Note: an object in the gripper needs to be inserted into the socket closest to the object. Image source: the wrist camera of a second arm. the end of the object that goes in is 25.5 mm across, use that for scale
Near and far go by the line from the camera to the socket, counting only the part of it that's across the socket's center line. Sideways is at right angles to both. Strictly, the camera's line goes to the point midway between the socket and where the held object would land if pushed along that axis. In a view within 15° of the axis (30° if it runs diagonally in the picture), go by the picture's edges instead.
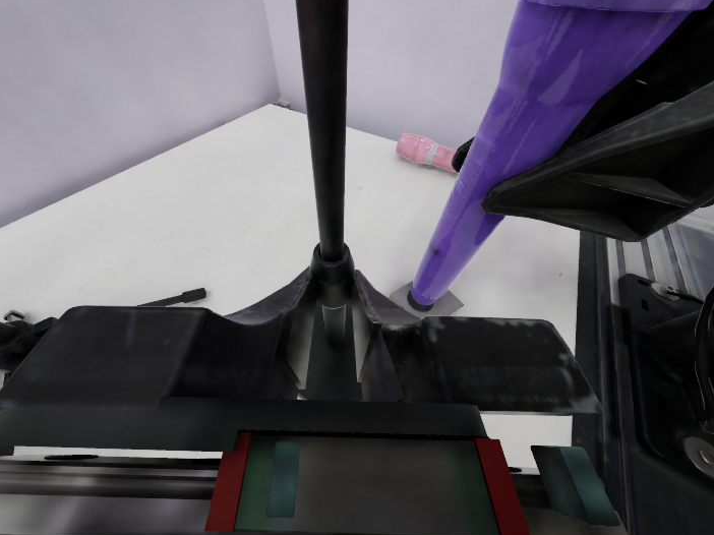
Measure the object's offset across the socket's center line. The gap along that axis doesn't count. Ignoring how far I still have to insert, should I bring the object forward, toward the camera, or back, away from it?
I should bring it forward.
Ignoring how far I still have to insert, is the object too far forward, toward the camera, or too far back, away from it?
It's too far back.
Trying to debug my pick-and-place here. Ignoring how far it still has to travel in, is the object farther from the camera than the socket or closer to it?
Farther
